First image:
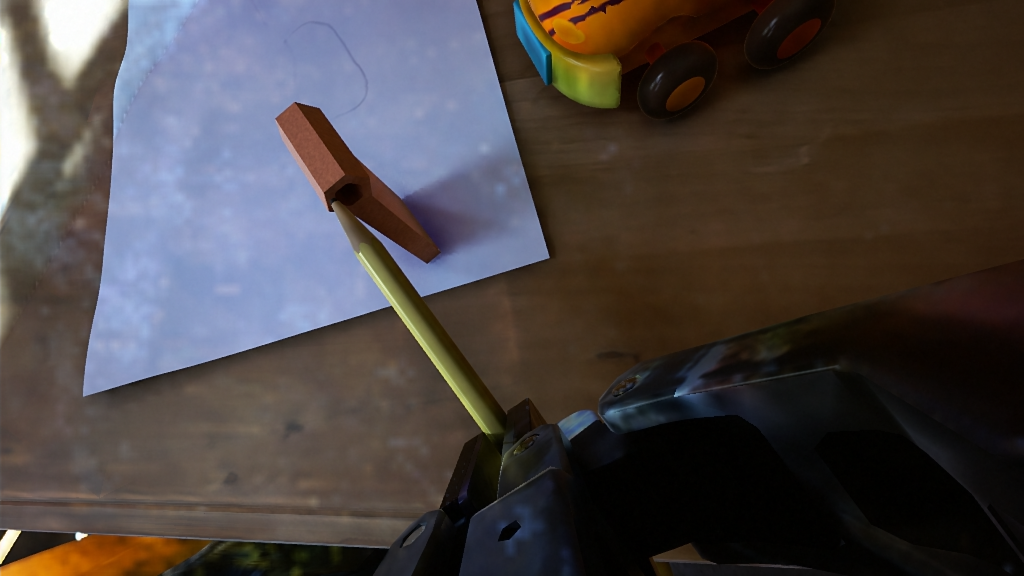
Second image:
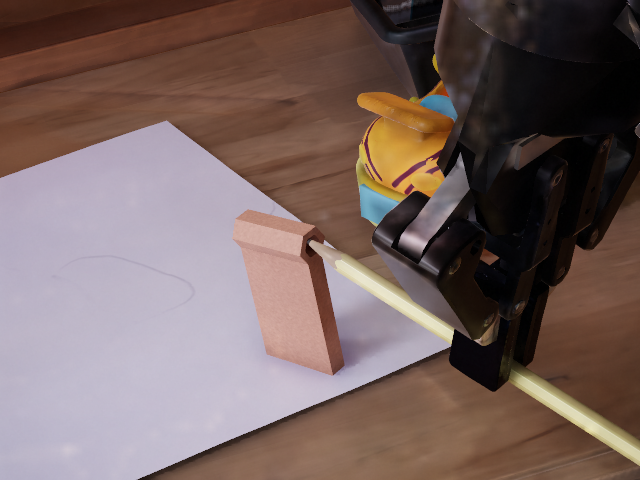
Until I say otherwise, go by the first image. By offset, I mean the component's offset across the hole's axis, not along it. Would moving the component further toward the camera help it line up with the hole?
No
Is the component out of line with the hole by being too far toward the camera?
Yes
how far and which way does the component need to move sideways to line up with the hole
4 mm right
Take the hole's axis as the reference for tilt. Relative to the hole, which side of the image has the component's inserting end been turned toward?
Left
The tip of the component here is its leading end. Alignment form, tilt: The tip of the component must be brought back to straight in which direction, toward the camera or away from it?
The tip must be brought back 19° away from the camera.
